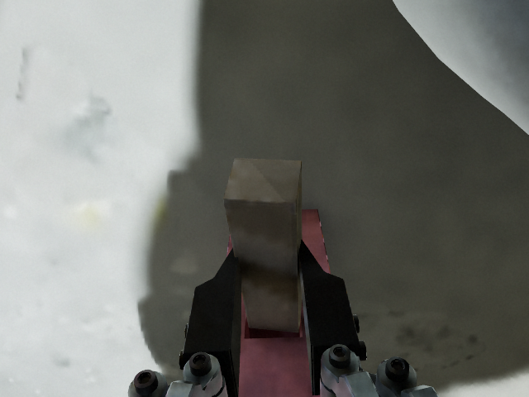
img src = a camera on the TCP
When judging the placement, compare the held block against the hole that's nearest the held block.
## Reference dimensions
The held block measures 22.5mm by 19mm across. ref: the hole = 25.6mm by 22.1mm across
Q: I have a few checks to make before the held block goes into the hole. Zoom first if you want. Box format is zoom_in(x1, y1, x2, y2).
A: zoom_in(180, 120, 440, 380)
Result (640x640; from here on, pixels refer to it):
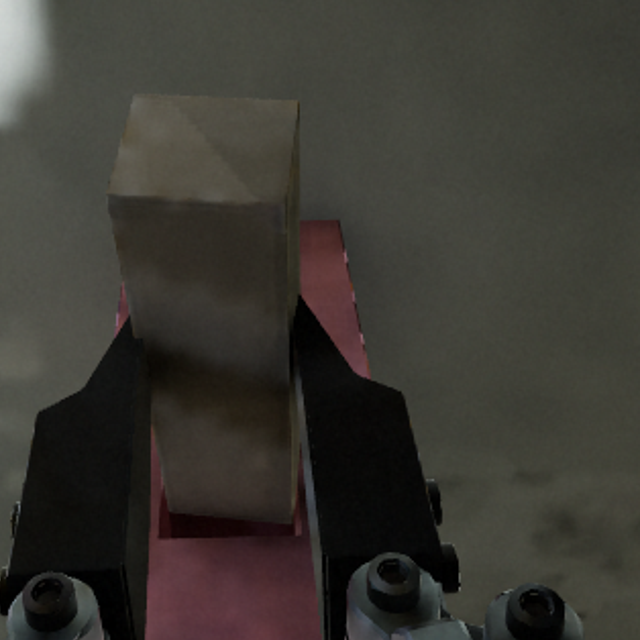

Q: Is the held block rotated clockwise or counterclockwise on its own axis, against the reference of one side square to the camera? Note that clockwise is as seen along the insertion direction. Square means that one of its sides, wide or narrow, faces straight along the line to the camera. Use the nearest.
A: clockwise

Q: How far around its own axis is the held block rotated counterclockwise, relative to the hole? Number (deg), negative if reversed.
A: -9

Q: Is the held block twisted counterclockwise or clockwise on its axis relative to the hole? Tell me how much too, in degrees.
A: clockwise, 9 degrees

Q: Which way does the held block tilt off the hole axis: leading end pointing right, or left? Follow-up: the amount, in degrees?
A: right, 1 degree

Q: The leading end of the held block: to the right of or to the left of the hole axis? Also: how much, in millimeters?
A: right, 1.6 mm

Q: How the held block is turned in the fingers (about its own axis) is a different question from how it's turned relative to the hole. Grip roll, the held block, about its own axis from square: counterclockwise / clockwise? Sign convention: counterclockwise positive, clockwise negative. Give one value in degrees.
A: -10

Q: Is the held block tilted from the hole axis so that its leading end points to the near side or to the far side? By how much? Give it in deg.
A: far side, 18 degrees

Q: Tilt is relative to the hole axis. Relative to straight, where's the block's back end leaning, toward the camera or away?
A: It's leaning toward the camera.

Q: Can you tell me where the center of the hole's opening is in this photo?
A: (229, 492)

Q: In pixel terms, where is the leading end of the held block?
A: (236, 471)

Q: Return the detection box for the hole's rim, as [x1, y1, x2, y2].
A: [157, 449, 301, 539]

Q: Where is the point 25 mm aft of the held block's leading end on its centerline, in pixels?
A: (229, 397)

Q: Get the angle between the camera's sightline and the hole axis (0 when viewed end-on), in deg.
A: 46 degrees

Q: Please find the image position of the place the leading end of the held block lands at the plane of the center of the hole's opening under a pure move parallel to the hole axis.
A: (237, 489)
